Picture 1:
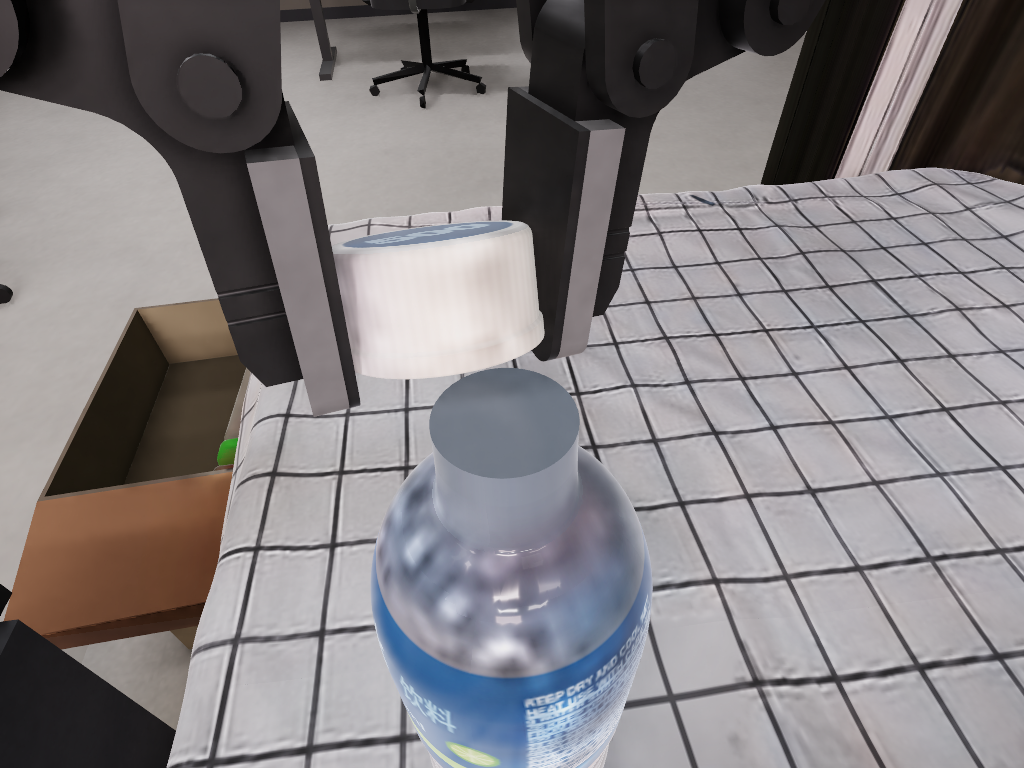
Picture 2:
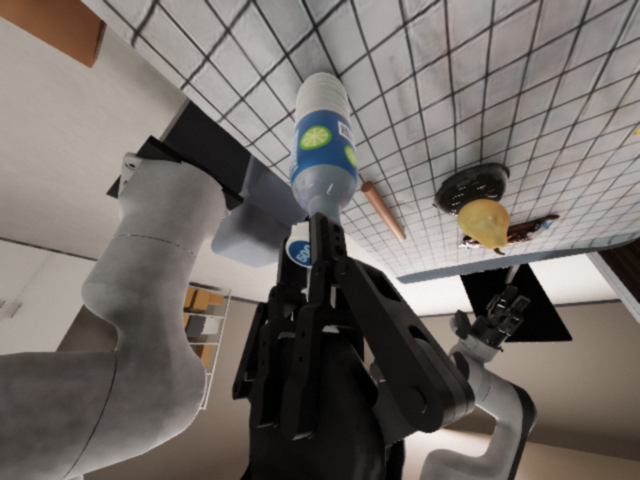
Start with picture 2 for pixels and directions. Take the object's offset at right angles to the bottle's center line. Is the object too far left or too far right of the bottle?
left
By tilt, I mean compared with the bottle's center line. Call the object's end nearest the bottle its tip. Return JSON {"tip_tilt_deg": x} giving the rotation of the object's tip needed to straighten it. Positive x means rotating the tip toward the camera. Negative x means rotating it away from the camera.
{"tip_tilt_deg": 18}
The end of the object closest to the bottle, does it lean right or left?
It leans right.
